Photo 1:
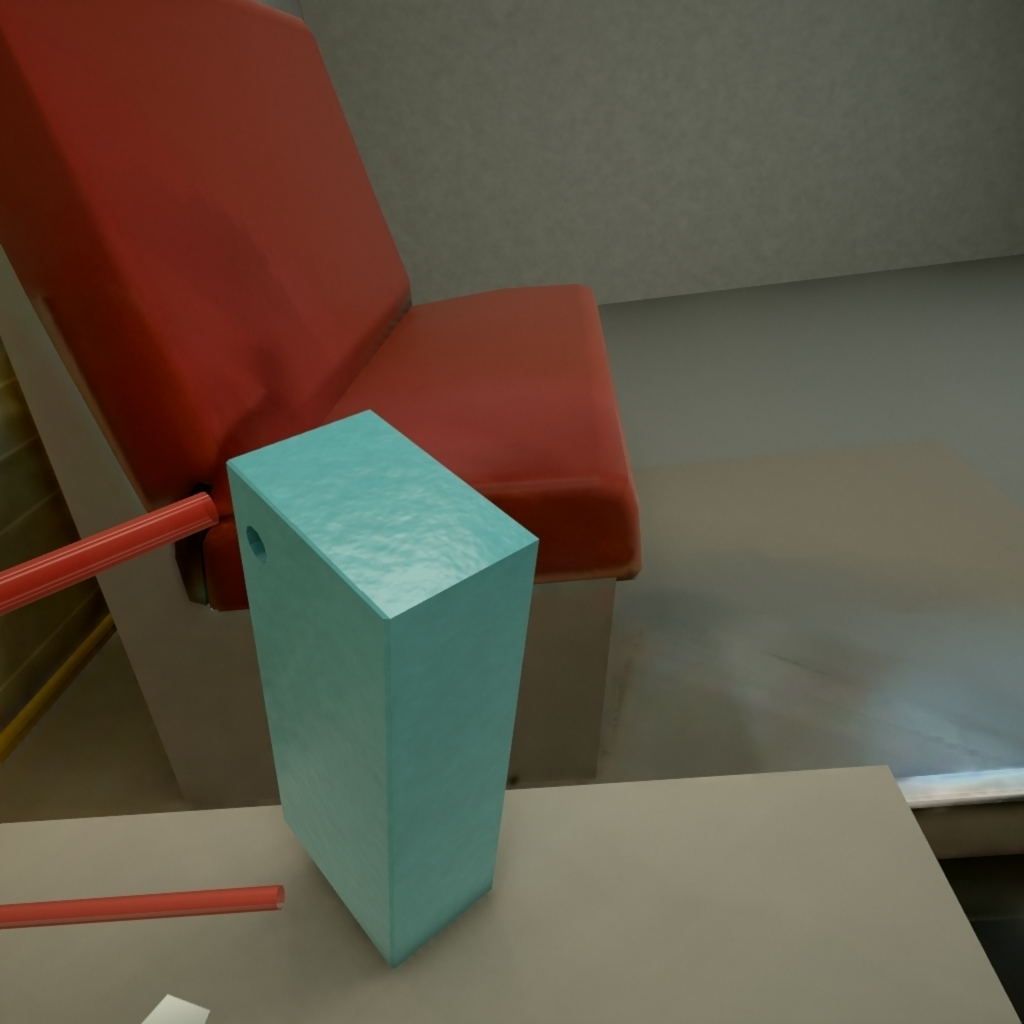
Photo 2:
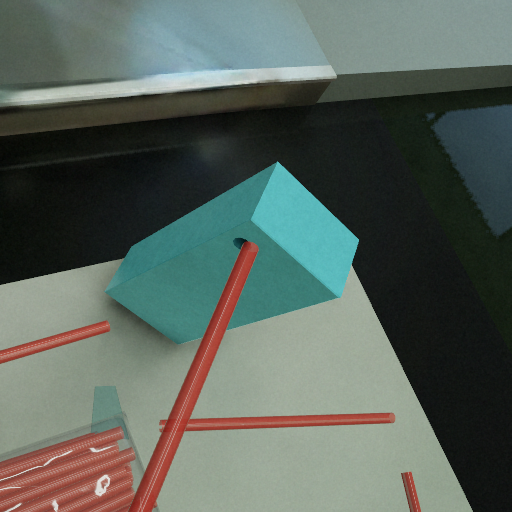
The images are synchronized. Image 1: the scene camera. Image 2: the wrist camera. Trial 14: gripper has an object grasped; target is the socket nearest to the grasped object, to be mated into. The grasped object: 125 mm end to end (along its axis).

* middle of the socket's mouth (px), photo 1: [256, 544]
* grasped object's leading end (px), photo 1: [209, 507]
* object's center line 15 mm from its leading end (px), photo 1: [114, 546]
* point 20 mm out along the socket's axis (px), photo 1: [137, 595]
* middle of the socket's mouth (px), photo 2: [242, 244]
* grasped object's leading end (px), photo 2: [250, 246]
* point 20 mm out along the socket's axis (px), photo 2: [221, 290]
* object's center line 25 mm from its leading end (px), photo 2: [224, 310]
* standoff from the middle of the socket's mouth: 6.0 mm
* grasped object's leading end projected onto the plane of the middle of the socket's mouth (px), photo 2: [257, 233]
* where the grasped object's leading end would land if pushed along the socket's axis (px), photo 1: [245, 494]
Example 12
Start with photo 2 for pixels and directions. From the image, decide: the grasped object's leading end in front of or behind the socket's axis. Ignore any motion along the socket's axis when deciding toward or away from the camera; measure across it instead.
in front
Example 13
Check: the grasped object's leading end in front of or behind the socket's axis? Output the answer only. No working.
in front
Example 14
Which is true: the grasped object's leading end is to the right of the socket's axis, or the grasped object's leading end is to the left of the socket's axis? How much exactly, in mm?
3.0 mm right
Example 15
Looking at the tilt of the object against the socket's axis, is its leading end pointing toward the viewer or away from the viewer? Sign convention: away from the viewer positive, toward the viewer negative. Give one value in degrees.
-1
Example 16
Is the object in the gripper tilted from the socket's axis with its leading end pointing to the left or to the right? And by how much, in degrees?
1 degree left
